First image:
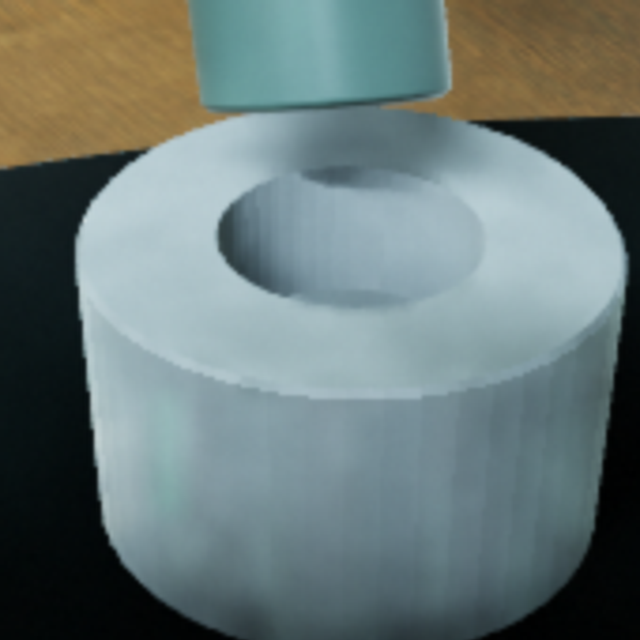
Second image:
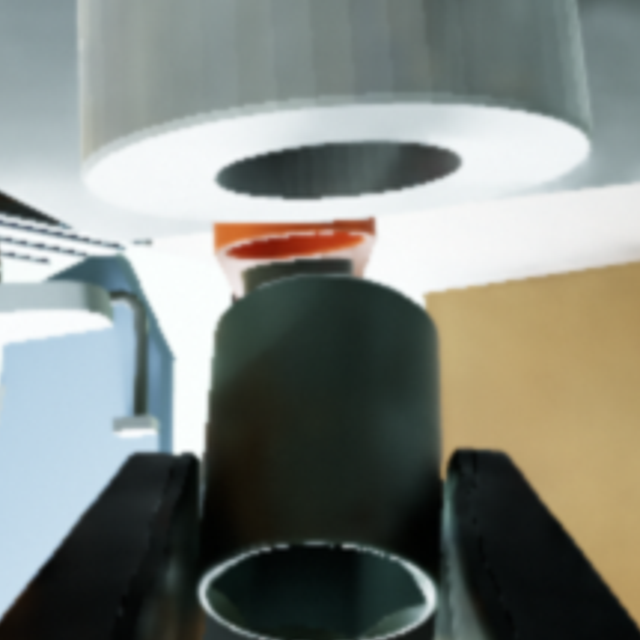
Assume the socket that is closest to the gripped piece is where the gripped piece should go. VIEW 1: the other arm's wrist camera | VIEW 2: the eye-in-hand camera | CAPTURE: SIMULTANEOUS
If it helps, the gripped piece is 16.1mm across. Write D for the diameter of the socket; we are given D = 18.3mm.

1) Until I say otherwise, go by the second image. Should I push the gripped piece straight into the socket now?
No. Tilt the gripped piece's back end 5 degrees right and 26 degrees away from the camera, pivoting on its leading end. Move the gripped piece 1.7 mm right. Then slide it straight in.
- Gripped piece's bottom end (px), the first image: (326, 103)
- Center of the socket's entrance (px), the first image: (351, 234)
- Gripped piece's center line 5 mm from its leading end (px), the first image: (319, 32)
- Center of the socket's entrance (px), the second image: (339, 172)
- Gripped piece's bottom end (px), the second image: (326, 334)
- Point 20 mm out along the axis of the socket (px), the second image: (359, 454)
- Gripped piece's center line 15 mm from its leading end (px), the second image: (320, 534)
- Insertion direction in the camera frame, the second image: [-0.07, -0.95, 0.31]
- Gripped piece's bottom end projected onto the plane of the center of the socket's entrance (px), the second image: (316, 176)
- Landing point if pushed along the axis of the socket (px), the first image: (326, 239)
